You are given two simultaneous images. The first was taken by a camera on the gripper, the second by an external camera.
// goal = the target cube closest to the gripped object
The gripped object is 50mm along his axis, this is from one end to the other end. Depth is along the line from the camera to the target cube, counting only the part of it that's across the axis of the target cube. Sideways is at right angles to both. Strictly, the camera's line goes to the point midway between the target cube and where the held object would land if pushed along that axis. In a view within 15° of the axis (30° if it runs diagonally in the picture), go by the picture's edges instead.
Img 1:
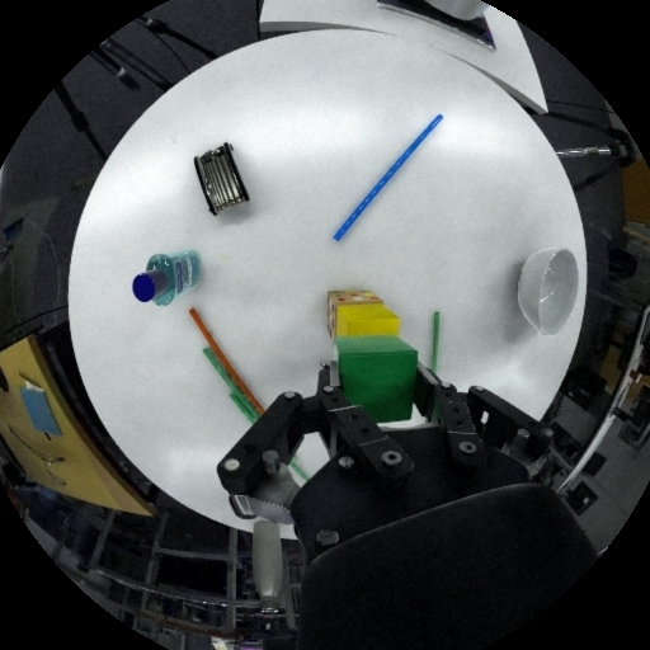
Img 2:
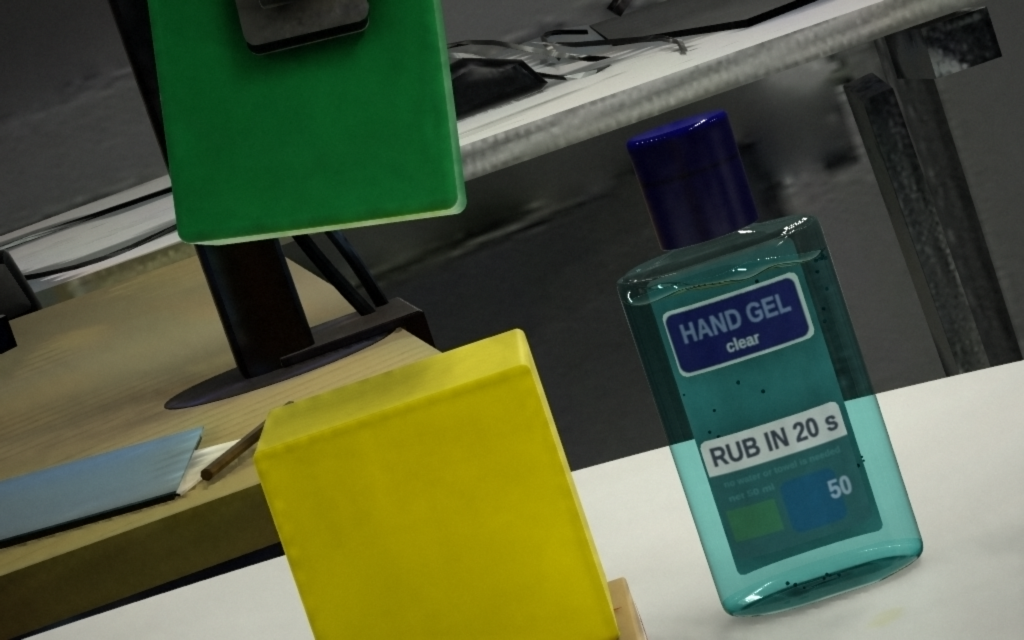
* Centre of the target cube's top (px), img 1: [373, 345]
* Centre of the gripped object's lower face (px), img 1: [364, 364]
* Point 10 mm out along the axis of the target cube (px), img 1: [377, 350]
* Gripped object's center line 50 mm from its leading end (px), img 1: [379, 390]
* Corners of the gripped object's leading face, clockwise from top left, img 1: [334, 335], [395, 334], [392, 390], [334, 393]
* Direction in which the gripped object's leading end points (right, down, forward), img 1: [-0.02, -0.16, 0.99]
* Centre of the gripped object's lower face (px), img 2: [328, 228]
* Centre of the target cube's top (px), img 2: [391, 387]
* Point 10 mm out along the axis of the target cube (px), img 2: [373, 334]
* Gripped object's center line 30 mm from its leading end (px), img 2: [307, 63]
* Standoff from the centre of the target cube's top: 28.6 mm
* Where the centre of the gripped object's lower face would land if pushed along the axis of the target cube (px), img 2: [379, 378]
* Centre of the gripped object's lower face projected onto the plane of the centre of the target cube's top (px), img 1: [355, 349]
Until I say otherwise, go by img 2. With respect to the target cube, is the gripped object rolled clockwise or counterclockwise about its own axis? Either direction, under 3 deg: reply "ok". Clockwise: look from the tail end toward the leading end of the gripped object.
ok
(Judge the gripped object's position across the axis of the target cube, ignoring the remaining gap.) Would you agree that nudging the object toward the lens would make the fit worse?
No
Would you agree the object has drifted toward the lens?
No
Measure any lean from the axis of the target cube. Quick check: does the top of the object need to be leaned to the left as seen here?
Yes.
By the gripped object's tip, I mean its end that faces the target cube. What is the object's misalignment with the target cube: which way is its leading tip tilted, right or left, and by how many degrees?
Left, 11 degrees
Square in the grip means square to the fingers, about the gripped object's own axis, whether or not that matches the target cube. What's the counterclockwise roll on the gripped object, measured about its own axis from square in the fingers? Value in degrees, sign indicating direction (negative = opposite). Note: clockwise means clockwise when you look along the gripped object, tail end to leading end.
1
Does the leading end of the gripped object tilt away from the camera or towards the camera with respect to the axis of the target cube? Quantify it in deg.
Towards, 6 deg
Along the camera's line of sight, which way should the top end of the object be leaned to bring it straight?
Toward the camera
